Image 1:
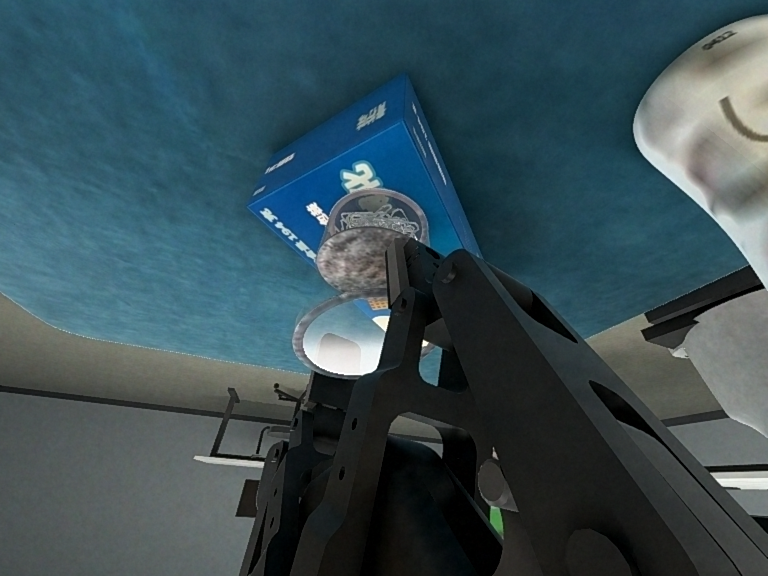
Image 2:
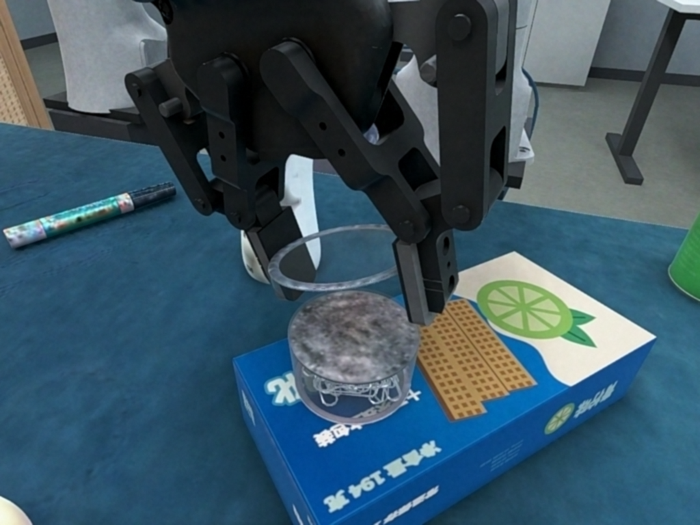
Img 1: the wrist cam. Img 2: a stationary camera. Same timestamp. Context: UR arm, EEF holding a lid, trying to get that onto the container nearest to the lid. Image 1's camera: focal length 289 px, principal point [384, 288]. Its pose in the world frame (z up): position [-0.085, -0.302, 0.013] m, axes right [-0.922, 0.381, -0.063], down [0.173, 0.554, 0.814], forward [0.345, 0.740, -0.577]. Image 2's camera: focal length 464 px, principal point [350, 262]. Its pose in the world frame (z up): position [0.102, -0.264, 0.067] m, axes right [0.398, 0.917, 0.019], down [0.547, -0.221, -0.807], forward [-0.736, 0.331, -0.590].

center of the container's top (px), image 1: [373, 270]
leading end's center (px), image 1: [368, 330]
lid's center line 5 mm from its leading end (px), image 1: [370, 340]
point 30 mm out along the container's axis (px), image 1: [368, 323]
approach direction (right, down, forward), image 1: [0.06, -0.81, 0.58]
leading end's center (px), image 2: [346, 265]
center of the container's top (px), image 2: [354, 331]
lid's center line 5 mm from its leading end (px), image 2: [344, 254]
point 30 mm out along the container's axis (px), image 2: [355, 278]
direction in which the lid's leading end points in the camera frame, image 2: [0.15, 0.90, 0.40]
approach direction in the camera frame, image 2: [-0.02, 0.81, 0.59]
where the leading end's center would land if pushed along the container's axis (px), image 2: [345, 330]
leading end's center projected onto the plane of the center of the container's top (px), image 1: [375, 265]
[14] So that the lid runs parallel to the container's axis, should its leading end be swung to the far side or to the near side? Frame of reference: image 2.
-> far side
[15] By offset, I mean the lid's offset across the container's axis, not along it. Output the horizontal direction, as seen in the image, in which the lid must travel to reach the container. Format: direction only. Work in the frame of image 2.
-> right
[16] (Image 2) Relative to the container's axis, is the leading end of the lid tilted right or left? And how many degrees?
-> right, 10 degrees
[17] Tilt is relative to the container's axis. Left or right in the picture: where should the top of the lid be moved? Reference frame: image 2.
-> Right
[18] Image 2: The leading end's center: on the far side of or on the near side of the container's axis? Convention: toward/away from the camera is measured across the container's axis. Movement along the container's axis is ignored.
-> far side
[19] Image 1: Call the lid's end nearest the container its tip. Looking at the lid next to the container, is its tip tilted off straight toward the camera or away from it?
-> Its tip is tilted off away from the camera.
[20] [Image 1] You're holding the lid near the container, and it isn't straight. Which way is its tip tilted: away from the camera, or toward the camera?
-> away
